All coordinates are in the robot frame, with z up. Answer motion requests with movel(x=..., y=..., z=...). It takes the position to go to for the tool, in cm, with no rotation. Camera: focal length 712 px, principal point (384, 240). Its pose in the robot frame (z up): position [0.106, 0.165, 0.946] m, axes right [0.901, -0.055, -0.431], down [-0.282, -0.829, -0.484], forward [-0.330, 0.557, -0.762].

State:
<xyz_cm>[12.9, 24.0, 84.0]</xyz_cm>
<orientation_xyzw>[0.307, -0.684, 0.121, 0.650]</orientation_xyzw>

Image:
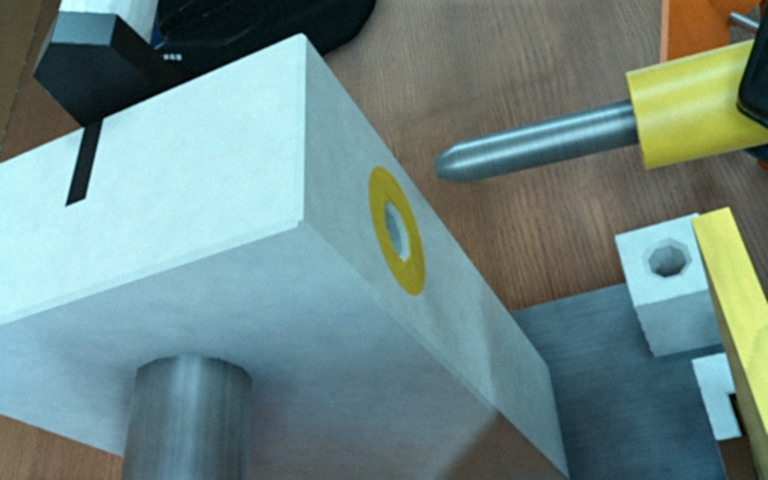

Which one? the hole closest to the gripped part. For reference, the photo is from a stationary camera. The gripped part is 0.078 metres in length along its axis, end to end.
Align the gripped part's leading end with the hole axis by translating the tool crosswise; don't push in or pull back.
movel(x=12.9, y=23.1, z=83.6)
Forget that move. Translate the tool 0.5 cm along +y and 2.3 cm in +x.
movel(x=15.2, y=24.5, z=84.0)
